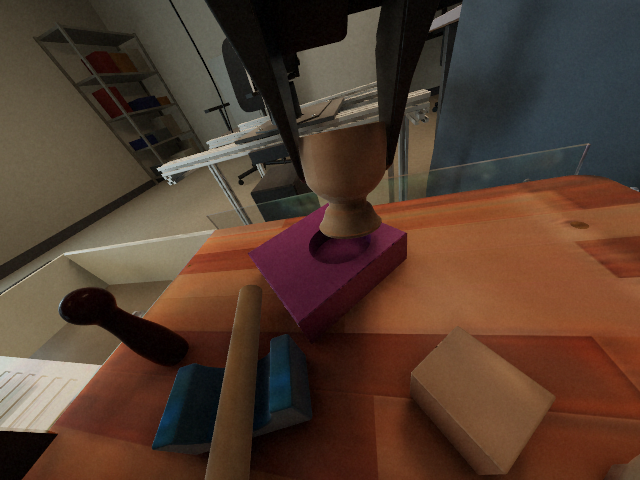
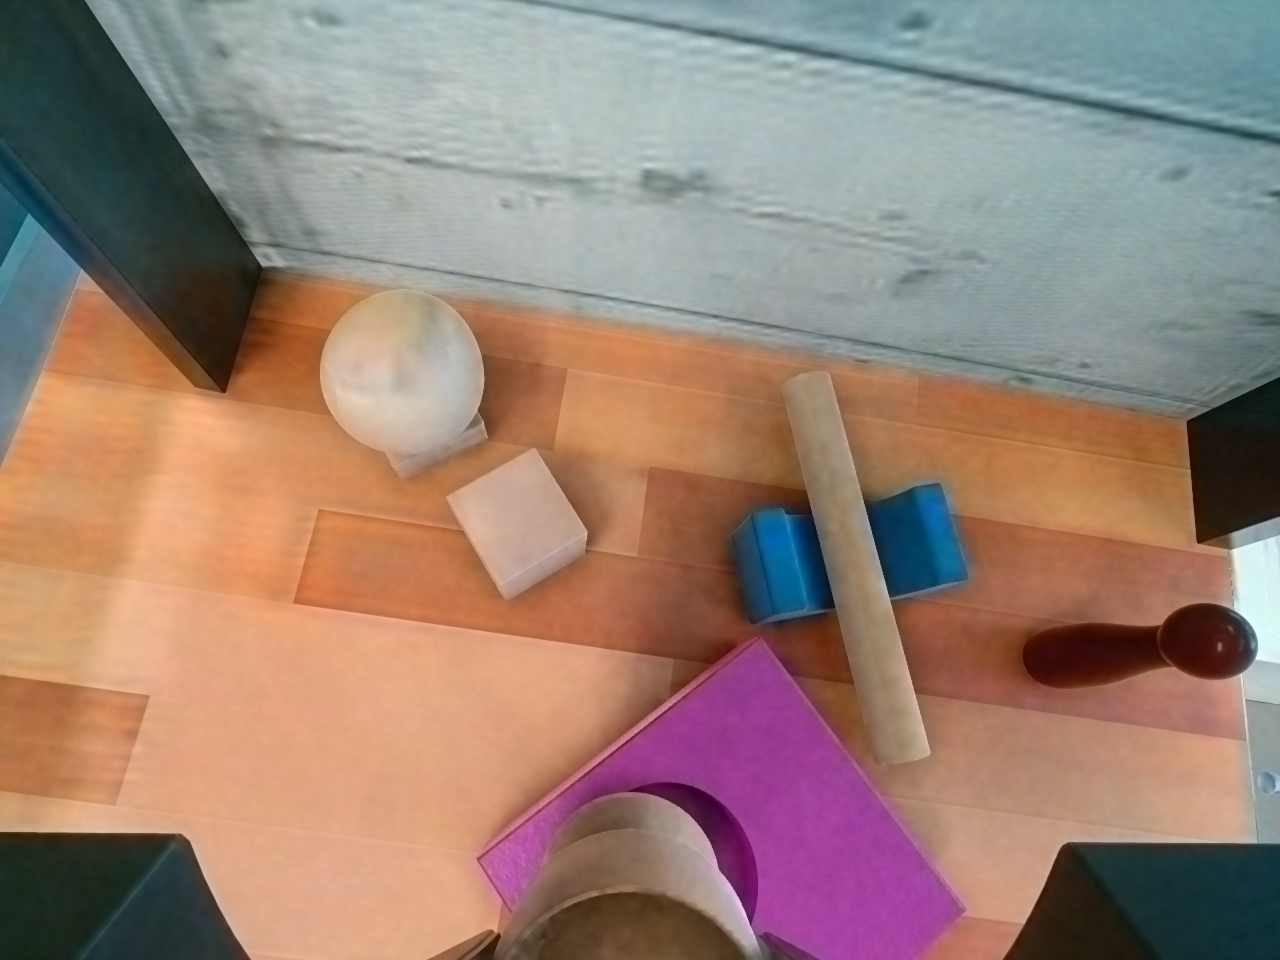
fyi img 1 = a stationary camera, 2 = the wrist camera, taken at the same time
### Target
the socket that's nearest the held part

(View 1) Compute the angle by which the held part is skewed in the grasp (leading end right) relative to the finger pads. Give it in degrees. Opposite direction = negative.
0
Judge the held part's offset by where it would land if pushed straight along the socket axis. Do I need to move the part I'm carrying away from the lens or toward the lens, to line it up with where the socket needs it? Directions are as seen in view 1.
I need to move it away from the lens.
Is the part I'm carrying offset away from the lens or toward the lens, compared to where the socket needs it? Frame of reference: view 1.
It's offset toward the lens.
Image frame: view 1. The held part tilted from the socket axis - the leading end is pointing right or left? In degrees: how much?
6 degrees left
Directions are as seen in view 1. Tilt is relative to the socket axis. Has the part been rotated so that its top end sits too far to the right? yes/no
yes
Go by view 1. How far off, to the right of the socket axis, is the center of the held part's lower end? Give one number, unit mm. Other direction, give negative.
10.1
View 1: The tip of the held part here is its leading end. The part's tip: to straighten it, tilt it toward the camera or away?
Away, by 12°.
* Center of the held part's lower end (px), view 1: [349, 225]
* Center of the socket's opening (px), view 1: [338, 240]
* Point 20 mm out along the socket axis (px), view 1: [332, 218]
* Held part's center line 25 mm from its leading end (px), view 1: [346, 188]
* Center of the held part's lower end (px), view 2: [629, 881]
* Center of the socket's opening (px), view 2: [666, 882]
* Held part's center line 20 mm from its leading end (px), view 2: [629, 923]
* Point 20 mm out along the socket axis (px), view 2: [677, 901]
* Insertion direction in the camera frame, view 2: [-0.09, 0.29, 0.95]
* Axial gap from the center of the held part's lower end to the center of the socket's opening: 13.9 mm
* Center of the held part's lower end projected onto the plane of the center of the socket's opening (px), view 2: [625, 869]
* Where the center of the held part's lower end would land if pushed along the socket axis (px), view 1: [353, 240]
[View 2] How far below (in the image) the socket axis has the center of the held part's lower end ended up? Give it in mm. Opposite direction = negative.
-3.1
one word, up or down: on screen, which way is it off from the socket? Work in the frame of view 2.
up
